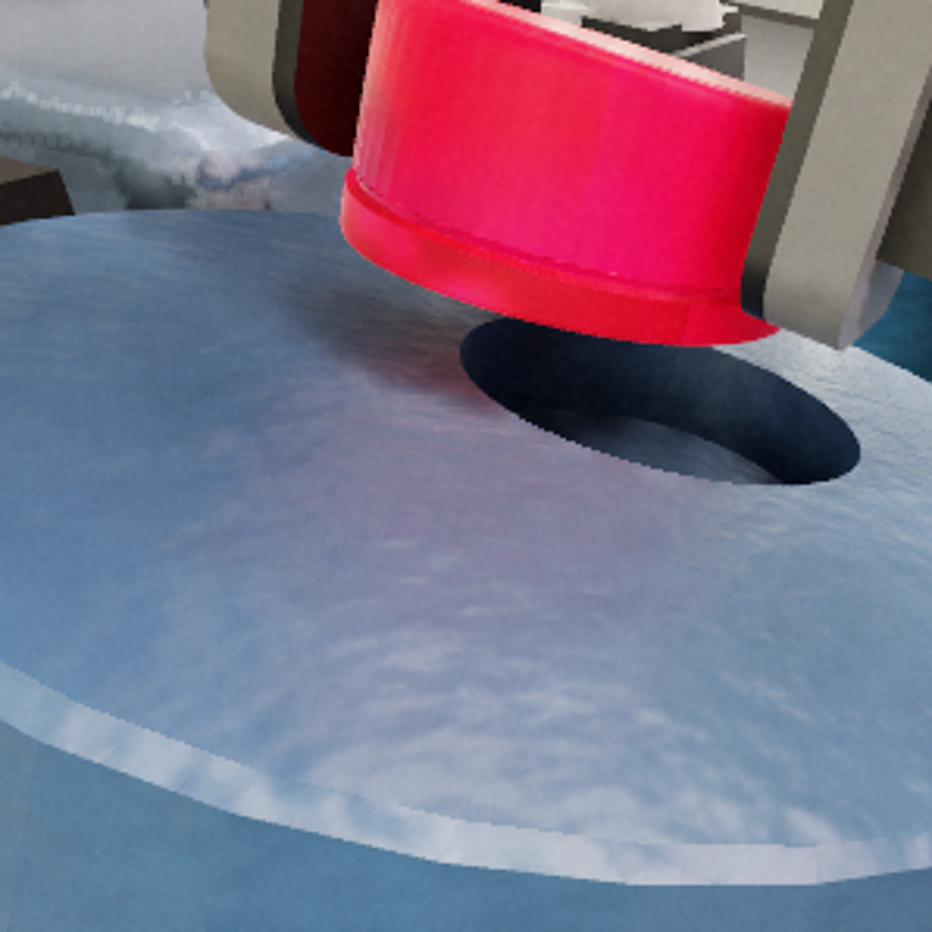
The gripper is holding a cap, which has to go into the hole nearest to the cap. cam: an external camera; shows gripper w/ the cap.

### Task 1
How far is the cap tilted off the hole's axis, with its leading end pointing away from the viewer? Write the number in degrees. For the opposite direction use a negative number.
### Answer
5

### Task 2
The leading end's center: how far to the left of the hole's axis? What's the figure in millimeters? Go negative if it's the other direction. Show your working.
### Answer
Leading end at [589, 262], hole at [676, 389]
Gap along the axis ≈ 8.5 mm
Pushed straight in, it lands at [560, 364]
Its miss has a component of 118.7 px to the left
Scale that way ≈ 12.9 px/mm
Offset = 118.7 / 12.9 = 9.2 mm
So: 9.2

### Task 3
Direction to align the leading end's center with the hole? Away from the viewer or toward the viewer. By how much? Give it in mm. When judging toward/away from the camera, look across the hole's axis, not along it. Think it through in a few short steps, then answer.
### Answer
Leading end at [589, 262], hole at [676, 389]
Gap along the axis ≈ 8.5 mm
Pushed straight in, it lands at [560, 364]
Its miss has a component of 4.7 px toward the viewer
Scale that way ≈ 4.06 px/mm
Offset = 4.7 / 4.06 = 1.2 mm
So: away, 1.2 mm

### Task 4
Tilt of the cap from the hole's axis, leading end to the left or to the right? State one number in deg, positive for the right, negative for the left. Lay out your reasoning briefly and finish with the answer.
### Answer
Leading end at [589, 262]
10 mm back along its center line: [619, 135]
If it were straight, that would be at [626, 136]
The difference has a component of 6.4 px to the left
At about 14.61 px/mm, that's 6.4 / 14.61 = 0.4 mm
Its rear end leans asin(0.4 / 10) = 2° that way, so its leading end points to the right
So: 2
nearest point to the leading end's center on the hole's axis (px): [707, 295]
